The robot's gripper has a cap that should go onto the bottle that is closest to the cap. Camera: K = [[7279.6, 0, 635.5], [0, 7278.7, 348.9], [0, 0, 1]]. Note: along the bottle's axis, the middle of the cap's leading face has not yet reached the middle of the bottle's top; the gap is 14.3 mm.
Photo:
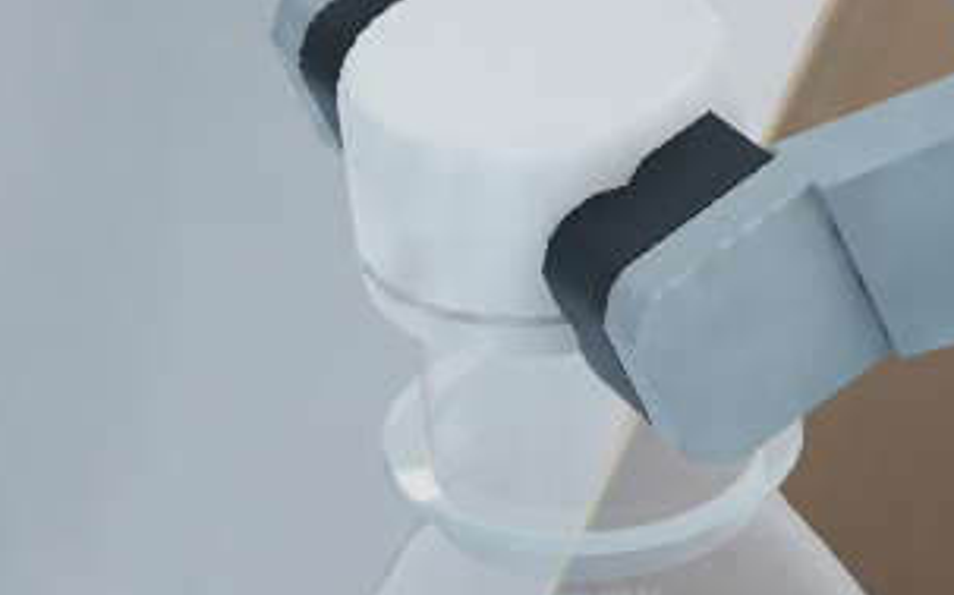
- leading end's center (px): [561, 250]
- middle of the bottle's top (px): [591, 419]
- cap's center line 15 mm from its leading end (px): [536, 84]
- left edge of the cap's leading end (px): [362, 276]
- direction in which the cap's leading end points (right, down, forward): [0.12, 0.84, 0.53]
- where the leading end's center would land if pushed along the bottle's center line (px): [574, 406]

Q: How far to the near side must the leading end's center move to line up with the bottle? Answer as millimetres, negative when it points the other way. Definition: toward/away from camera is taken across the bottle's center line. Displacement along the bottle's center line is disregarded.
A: 2.1

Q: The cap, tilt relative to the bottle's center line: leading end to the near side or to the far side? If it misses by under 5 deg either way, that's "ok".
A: ok

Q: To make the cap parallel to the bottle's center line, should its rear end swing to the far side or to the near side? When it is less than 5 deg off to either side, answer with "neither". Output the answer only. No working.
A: neither

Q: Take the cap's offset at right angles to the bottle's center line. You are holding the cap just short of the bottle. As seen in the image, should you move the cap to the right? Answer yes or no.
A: Yes
